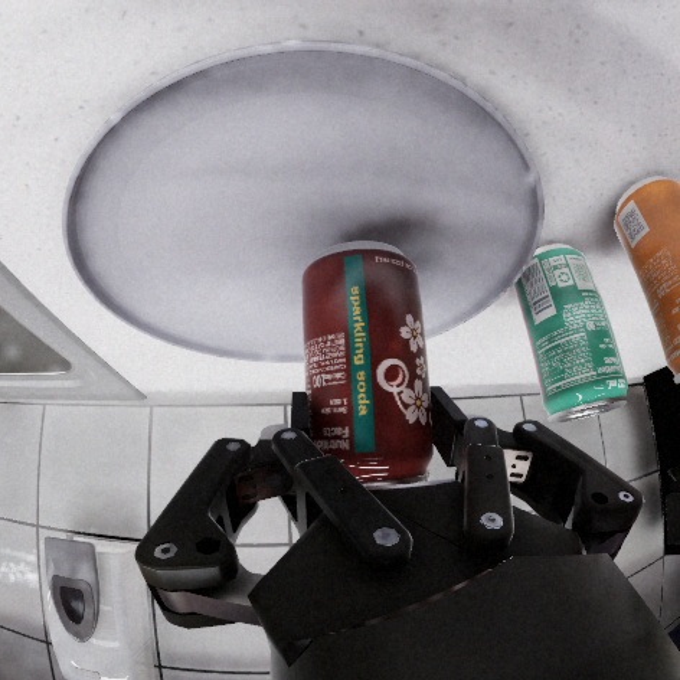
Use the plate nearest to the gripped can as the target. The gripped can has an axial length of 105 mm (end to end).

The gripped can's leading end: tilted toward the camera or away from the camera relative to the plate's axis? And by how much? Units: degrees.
Toward, 10°
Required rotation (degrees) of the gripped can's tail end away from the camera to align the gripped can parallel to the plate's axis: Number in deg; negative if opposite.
-10
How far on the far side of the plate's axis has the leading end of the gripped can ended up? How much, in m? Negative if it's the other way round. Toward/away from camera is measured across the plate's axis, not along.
-0.020
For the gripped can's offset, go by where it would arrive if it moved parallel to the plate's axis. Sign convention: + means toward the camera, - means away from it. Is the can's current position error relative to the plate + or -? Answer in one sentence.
The error is +.
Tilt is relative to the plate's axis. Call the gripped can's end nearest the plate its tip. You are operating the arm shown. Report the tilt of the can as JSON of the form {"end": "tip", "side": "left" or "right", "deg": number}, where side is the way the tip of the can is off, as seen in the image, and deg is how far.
{"end": "tip", "side": "right", "deg": 2}
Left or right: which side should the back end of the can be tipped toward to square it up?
Right
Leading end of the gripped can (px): [358, 261]
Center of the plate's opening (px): [306, 280]
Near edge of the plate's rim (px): [259, 55]
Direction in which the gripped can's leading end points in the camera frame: [-0.03, -0.99, 0.16]
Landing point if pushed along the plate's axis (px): [357, 254]
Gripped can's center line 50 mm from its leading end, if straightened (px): [369, 354]
